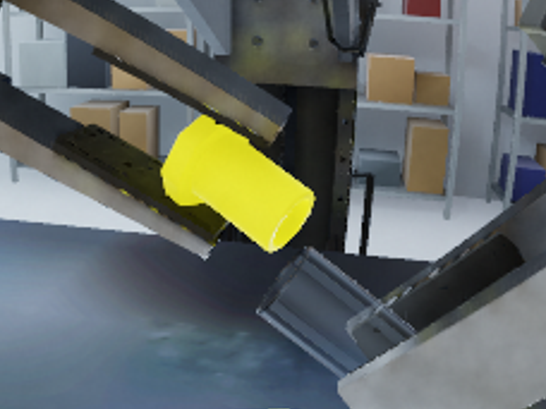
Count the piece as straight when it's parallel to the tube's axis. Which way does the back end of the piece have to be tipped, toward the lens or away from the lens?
Toward the lens
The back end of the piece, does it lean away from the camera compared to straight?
Yes
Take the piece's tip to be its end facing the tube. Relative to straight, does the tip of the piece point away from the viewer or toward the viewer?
toward
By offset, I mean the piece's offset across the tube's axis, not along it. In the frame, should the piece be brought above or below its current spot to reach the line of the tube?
Below
